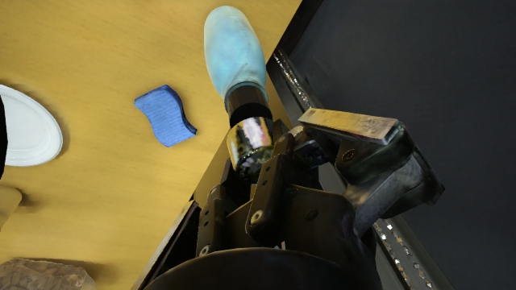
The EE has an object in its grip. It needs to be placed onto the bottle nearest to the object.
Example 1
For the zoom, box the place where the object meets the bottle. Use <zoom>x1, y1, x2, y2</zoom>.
<zoom>190, 70, 310, 190</zoom>
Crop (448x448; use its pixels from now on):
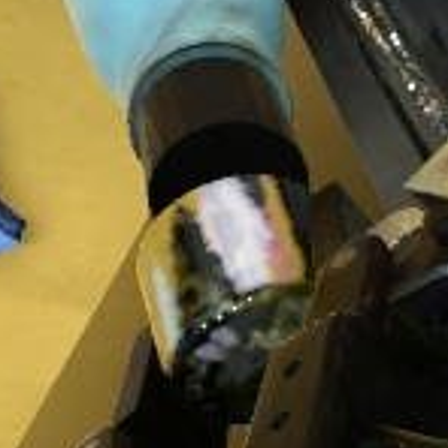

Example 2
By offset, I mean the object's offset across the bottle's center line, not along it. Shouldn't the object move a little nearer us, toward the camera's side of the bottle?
Yes

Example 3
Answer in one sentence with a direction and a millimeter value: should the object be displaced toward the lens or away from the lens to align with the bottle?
It should be displaced 4 mm toward the lens.

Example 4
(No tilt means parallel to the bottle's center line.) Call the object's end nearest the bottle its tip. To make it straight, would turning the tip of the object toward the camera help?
No

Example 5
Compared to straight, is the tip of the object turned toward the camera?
Yes

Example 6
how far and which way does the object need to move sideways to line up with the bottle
2 mm right

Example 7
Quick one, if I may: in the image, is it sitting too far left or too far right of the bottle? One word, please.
left

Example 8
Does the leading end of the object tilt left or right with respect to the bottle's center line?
Left

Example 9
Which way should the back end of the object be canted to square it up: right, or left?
It should be canted left.
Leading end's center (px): [234, 250]
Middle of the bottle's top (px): [229, 193]
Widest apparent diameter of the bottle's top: 165 px
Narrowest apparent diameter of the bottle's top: 134 px
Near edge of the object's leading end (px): [216, 179]
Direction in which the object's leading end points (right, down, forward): [-0.26, -0.71, 0.66]
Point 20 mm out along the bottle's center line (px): [245, 251]
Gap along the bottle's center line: 14 mm
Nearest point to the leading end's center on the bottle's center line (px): [240, 233]
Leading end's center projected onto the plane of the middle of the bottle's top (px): [224, 210]
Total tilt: 9 deg
